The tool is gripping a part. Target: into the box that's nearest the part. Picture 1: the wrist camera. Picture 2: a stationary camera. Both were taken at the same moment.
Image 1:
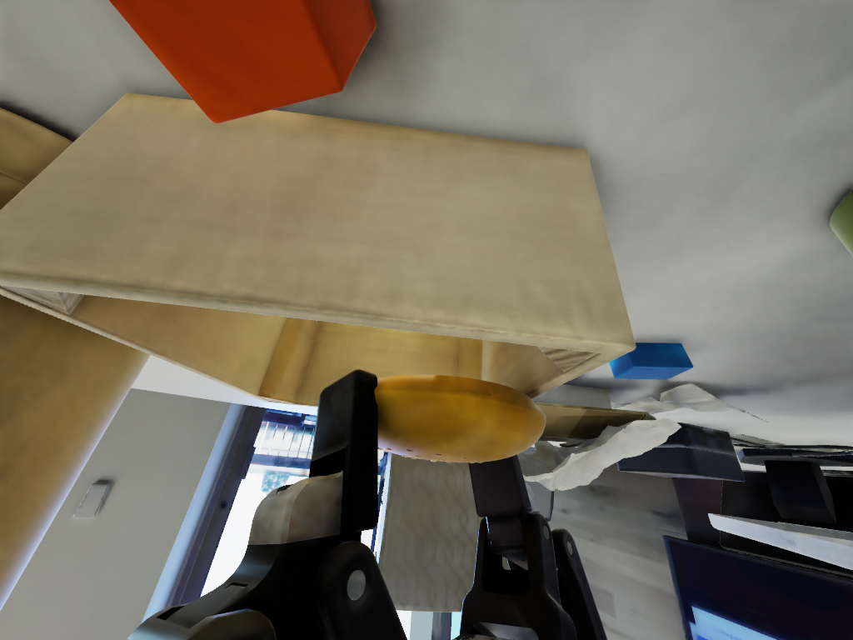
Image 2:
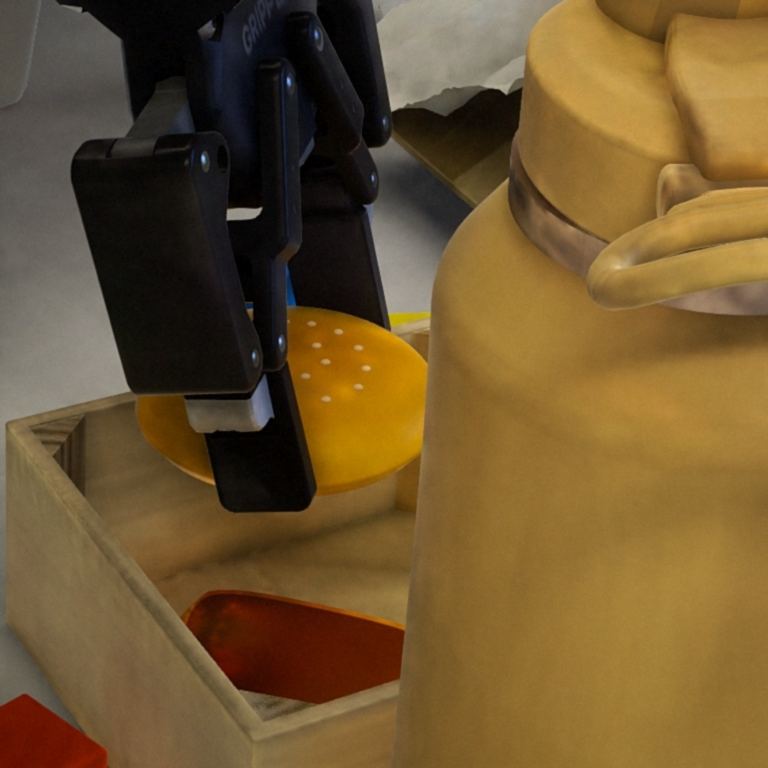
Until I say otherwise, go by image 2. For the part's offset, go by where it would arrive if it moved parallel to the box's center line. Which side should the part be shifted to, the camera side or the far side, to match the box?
The camera side, 26.7 mm.
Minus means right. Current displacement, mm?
21.3 mm
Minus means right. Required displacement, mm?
-21.3 mm
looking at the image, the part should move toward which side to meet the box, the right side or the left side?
the right side
